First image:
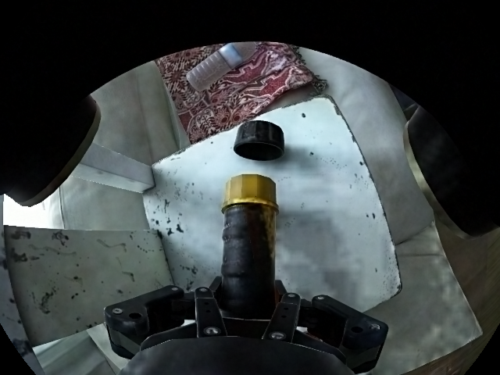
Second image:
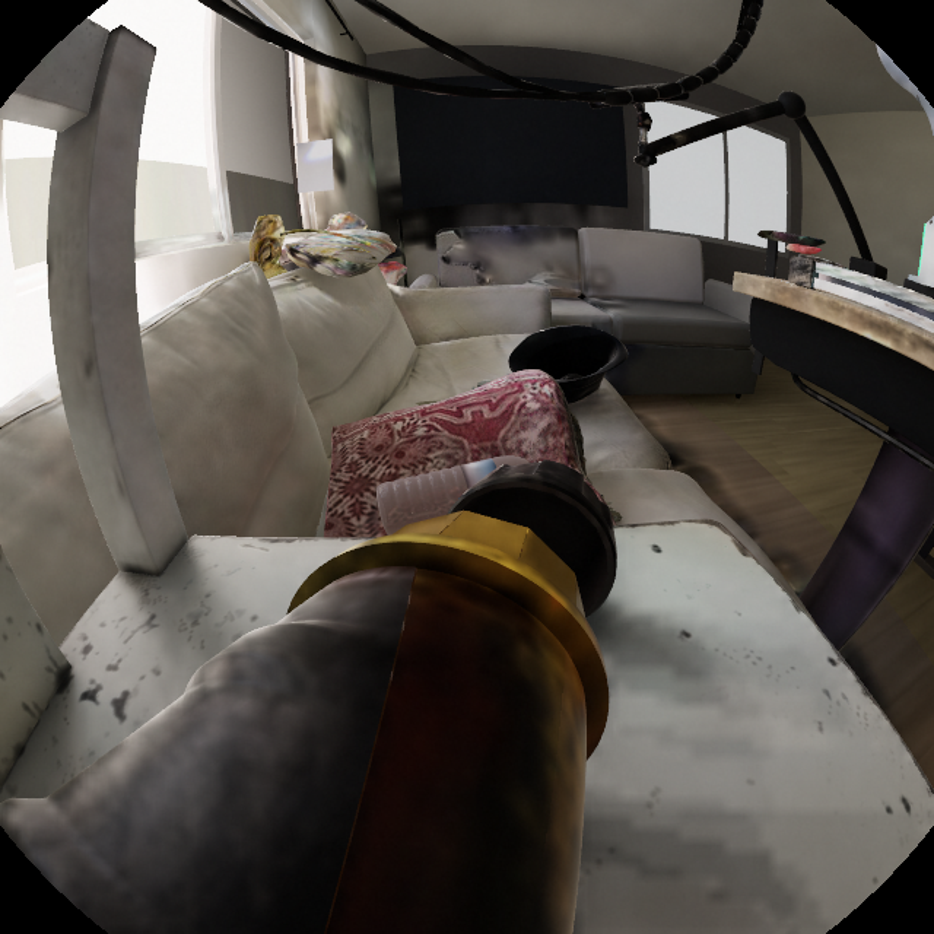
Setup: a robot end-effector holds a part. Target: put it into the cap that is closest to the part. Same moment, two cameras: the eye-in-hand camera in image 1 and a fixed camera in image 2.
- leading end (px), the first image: (250, 186)
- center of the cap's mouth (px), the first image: (258, 152)
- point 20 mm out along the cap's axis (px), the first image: (257, 171)
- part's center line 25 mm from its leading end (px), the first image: (250, 211)
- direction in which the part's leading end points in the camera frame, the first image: [0.02, -0.90, 0.43]
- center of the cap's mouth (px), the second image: (523, 565)
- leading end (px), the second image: (469, 623)
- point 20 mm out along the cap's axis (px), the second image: (504, 609)
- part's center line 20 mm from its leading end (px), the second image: (440, 682)
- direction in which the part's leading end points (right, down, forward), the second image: [0.22, -0.12, 0.97]
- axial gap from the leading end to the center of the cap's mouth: 3.72 cm
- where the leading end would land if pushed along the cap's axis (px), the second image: (515, 534)
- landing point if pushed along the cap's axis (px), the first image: (254, 148)

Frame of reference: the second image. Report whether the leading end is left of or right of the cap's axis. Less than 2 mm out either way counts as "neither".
left

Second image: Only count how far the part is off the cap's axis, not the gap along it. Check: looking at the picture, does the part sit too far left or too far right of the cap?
Too far left

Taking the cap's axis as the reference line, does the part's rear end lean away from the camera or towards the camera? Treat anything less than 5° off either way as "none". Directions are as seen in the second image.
towards

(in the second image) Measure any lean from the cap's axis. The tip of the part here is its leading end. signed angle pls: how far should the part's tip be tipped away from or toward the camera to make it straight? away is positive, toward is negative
-15°

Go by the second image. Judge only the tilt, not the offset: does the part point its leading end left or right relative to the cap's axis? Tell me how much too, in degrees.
2° left

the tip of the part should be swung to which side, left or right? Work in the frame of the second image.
right

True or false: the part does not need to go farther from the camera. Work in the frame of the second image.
False

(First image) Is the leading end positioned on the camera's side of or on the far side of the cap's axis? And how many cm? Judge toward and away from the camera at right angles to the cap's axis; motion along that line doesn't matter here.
0.86 cm to the camera's side

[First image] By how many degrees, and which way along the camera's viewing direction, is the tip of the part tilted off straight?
14° away from the camera

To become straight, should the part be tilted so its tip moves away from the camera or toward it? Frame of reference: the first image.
It should be tilted so its tip moves toward the camera.
